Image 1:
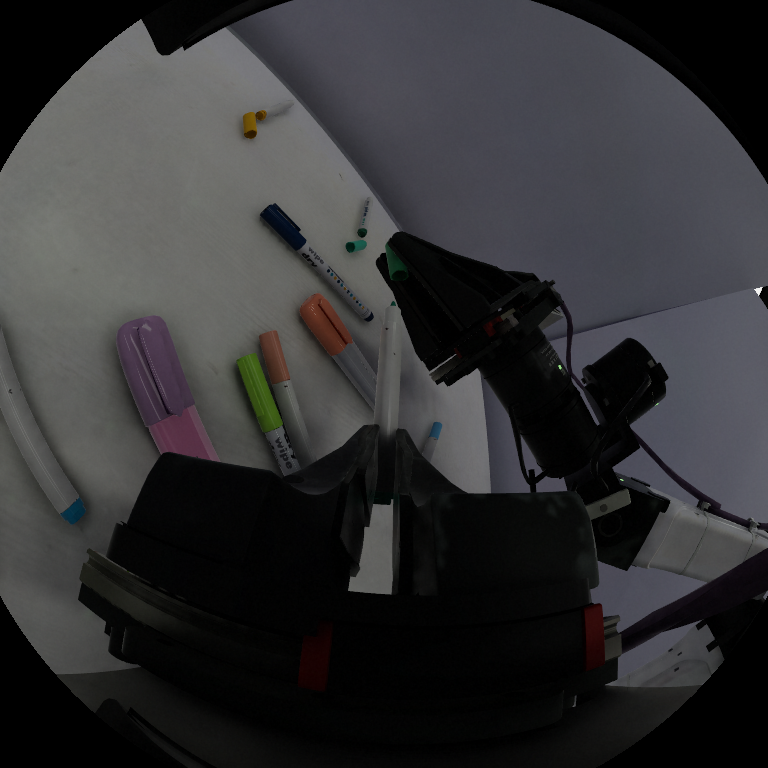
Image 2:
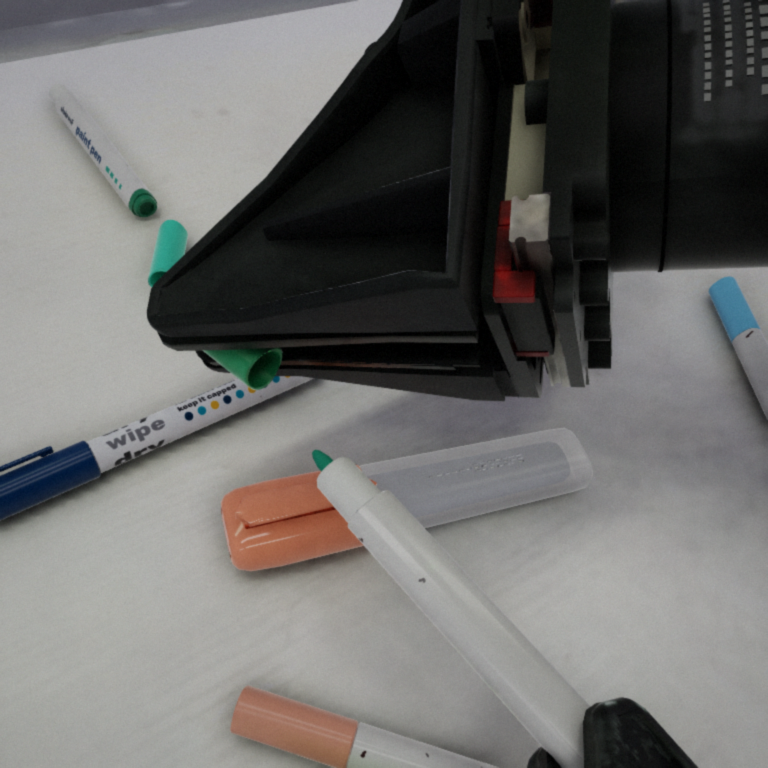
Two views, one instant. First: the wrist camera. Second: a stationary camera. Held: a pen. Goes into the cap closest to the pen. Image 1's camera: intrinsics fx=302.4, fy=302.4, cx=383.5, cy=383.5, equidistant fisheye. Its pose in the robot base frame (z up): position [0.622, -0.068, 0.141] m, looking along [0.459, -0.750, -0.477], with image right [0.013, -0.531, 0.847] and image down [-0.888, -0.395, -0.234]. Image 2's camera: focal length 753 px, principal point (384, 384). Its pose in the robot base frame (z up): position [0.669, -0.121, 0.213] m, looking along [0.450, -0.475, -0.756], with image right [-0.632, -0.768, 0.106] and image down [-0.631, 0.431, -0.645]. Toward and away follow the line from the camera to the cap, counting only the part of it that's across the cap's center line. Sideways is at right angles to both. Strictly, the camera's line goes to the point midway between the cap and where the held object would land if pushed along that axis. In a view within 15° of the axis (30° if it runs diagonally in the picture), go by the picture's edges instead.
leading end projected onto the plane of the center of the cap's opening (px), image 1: (388, 273)

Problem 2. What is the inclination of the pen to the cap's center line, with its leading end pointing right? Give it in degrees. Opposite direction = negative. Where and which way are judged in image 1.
10
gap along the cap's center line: 22.9 mm
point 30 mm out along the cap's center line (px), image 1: (406, 313)
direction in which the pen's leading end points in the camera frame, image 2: [-0.66, -0.66, 0.35]
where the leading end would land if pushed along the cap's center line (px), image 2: (244, 395)

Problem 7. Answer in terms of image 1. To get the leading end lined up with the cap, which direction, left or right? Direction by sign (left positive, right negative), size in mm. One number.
-6.4

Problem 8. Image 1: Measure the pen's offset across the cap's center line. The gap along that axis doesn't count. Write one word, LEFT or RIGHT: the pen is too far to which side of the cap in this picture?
LEFT
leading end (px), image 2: (313, 450)
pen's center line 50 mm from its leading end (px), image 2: (472, 625)
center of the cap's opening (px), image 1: (399, 275)

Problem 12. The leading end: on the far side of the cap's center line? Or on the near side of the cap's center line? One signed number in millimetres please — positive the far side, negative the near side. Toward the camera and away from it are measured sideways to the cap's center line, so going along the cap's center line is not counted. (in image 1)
-4.2

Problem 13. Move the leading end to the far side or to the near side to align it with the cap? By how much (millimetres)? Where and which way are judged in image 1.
far side, 4.2 mm
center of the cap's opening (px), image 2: (264, 369)
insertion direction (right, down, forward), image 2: [-0.74, -0.53, 0.41]
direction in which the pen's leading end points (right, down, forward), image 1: [0.06, -0.93, 0.37]
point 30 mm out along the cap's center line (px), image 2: (357, 440)
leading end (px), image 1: (393, 301)
